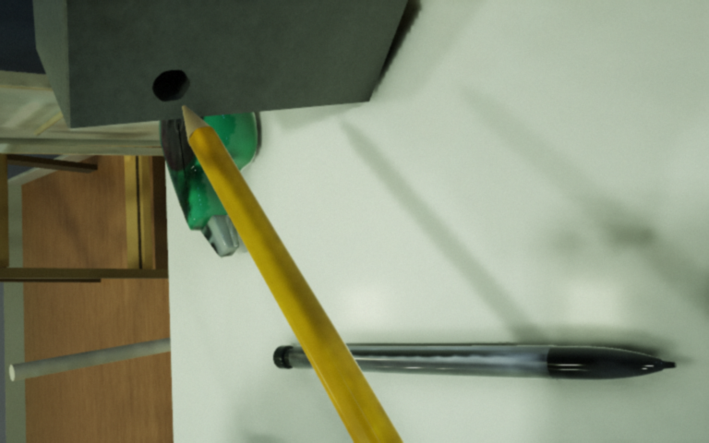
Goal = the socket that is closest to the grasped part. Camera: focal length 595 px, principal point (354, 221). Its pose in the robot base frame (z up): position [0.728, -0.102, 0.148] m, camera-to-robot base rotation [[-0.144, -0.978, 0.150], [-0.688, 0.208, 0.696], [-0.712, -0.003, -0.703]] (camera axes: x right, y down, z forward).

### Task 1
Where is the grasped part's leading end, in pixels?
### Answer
(183, 106)
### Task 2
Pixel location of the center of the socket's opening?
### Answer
(171, 86)
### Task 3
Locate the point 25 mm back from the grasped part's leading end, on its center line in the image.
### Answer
(219, 167)
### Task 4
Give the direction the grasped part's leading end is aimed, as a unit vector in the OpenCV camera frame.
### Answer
[-0.49, -0.67, 0.57]
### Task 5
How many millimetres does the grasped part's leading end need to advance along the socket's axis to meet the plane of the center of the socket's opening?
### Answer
12.7 mm
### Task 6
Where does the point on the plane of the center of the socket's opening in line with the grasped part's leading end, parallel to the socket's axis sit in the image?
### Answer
(166, 76)
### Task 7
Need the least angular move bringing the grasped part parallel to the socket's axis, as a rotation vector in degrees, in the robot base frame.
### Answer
[2, -2, -3]
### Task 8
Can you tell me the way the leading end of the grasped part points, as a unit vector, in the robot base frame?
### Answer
[0.81, 0.59, -0.05]
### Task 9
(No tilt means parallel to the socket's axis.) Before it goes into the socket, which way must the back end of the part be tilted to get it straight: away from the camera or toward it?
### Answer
The back end must be tilted 4° away from the camera.
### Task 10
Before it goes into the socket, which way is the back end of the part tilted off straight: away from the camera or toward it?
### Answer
The back end is tilted 4° toward the camera.
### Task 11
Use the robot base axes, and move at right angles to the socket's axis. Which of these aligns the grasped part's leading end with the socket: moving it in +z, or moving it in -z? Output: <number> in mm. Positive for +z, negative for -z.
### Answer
-2.3
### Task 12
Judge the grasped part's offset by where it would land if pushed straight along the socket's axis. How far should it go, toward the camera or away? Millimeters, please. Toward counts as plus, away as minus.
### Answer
-3.4 mm
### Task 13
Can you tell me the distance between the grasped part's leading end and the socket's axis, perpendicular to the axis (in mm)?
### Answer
3.4
